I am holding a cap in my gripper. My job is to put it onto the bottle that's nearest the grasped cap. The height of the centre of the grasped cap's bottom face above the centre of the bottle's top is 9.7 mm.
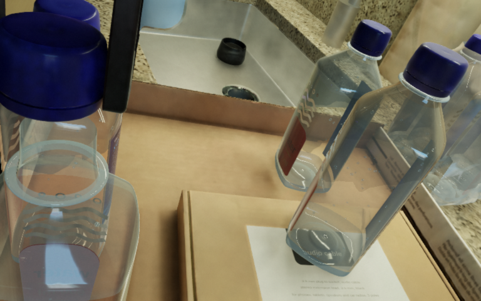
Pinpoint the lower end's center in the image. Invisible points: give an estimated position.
(52, 96)
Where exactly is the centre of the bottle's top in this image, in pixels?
(59, 128)
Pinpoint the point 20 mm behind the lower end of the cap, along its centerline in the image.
(53, 35)
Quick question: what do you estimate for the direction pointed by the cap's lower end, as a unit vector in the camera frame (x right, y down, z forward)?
[-0.28, 0.80, 0.53]
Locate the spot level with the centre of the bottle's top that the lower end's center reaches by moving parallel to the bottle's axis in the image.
(52, 121)
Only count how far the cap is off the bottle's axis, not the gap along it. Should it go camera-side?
Yes.
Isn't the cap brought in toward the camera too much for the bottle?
No
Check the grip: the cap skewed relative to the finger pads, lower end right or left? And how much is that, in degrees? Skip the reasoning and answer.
right, 0.3 deg
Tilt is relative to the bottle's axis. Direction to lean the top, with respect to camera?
Toward the camera.
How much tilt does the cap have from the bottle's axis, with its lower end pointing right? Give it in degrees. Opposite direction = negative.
-0.9
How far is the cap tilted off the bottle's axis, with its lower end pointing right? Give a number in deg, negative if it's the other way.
-0.9
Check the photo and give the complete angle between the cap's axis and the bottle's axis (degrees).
3.9 deg
